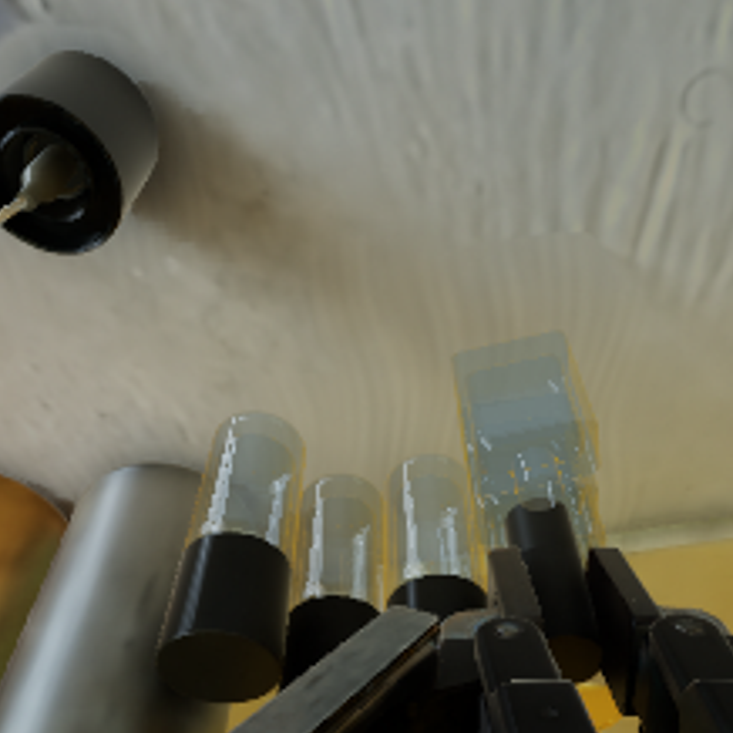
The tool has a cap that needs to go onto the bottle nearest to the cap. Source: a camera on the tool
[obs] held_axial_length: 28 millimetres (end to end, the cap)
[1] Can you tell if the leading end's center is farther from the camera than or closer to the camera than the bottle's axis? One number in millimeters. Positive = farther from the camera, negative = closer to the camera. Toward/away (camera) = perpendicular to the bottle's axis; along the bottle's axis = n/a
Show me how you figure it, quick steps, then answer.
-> Leading end at (544, 573), bottle at (540, 493)
Gap along the axis ≈ 21.8 mm
Pushed straight on, it lands at (530, 513)
Its miss has a component of 17.1 px farther from the camera
Scale that way ≈ 2.77 px/mm
Offset = 17.1 / 2.77 = 6.2 mm
Answer: +6.2

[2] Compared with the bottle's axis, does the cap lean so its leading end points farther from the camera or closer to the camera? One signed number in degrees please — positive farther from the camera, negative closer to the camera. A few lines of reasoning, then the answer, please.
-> If it were straight, the cap would be seen about 49° from end-on
It's seen about 47° from end-on
Its rear end leans 49 - 47 = 2° closer to the camera, so its leading end points farther from the camera
Answer: +2

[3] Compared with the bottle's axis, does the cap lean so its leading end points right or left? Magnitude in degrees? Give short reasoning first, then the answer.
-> Leading end at (544, 573)
20 mm back along its center line: (556, 637)
If it were straight, that would be at (558, 638)
The difference has a component of 1.1 px left
At about 4.51 px/mm, that's 1.1 / 4.51 = 0.2 mm
Its rear end leans asin(0.2 / 20) = 1° that way, so its leading end points right
Answer: 1° right
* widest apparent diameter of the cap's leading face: 79 px
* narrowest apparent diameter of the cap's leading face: 53 px
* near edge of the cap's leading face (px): (537, 546)
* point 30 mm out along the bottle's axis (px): (560, 579)
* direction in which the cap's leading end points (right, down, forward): [-0.01, -0.69, 0.72]
